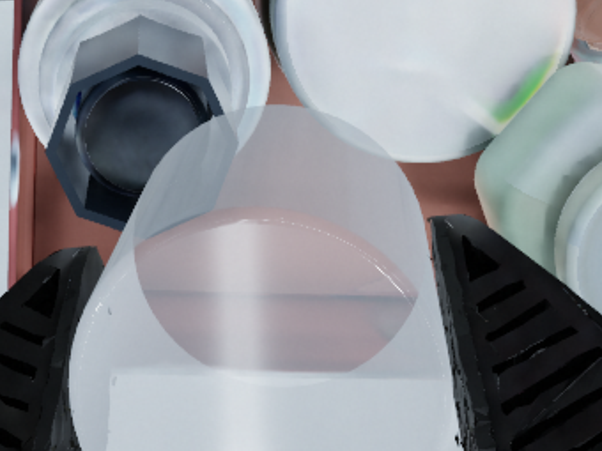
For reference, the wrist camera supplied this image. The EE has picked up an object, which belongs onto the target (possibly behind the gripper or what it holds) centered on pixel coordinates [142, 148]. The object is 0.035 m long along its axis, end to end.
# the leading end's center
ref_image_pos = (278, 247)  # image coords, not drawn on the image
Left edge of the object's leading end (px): (134, 256)
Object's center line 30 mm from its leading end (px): (261, 369)
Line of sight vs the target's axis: 18°
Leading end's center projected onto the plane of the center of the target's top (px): (253, 140)
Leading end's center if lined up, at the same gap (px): (138, 258)
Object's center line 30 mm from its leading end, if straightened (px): (310, 385)
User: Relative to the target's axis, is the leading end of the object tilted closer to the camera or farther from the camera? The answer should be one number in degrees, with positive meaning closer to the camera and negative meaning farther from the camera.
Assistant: -3
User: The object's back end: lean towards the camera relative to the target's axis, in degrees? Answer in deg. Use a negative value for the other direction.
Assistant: 3
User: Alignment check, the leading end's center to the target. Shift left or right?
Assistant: Left
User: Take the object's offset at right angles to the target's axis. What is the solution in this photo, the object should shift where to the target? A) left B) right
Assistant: A
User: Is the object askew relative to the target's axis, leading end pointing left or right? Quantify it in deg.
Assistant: Right, 8°
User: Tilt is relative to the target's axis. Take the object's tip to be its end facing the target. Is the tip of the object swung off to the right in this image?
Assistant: Yes.
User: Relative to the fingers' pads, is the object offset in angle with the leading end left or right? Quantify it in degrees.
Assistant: Right, 1°
